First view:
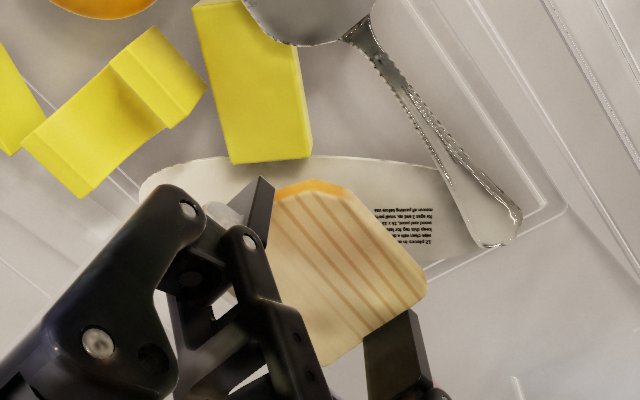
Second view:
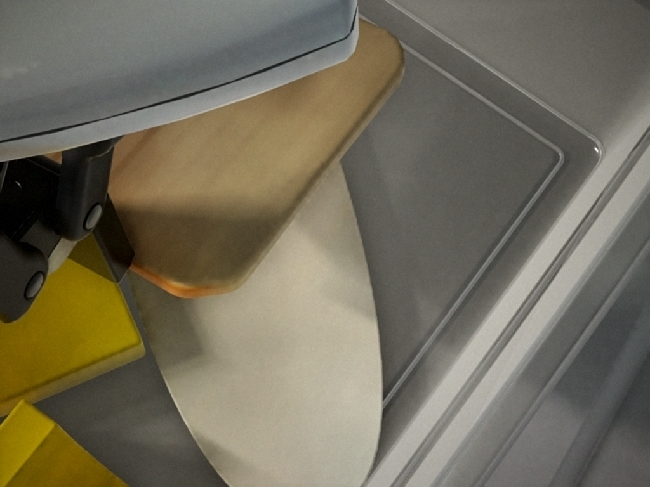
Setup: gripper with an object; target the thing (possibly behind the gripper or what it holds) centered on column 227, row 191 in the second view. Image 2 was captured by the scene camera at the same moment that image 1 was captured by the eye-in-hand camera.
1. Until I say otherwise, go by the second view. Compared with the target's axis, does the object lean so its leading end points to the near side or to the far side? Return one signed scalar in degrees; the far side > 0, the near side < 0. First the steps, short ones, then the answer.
If it were straight, the object would be seen about 20° from end-on
It's seen about 21° from end-on
Its rear end leans 21 - 20 = 1° to the far side, so its leading end points to the near side
So: -1

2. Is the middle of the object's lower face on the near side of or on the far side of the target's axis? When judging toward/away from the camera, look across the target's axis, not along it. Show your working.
The second view: leading end at (201, 118), target at (227, 191)
The first view: leading end at (316, 267), target at (315, 212)
Let g be the gap along the axis, d the offset away from the second view's camera, and s the offset to the right in the second view
s ≈ -3.4 mm
In the second view it looks 16.1 mm out along the axis: 0.31 g + 0.95 d + 0.01 s = 16.1
In the first view it looks 19.5 mm out along the axis: 0.56 g - 0.01 d + 0.83 s = 19.5
Solving: g = 39.9 mm, d = 4.0 mm
So: far side

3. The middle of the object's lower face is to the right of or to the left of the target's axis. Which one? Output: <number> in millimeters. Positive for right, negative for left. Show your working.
Leading end at (201, 118), target at (227, 191)
Gap along the axis ≈ 40.1 mm
Pushed straight on, it lands at (210, 177)
Its miss has a component of 14.9 px left
Scale that way ≈ 4.36 px/mm
Offset = 14.9 / 4.36 = 3.4 mm
So: -3.4
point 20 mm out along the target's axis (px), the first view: (310, 240)
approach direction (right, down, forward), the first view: [0.09, -0.53, 0.84]
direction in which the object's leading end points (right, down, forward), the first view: [0.07, -0.53, 0.85]
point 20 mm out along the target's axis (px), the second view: (223, 163)
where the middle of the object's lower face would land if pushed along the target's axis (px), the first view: (325, 207)
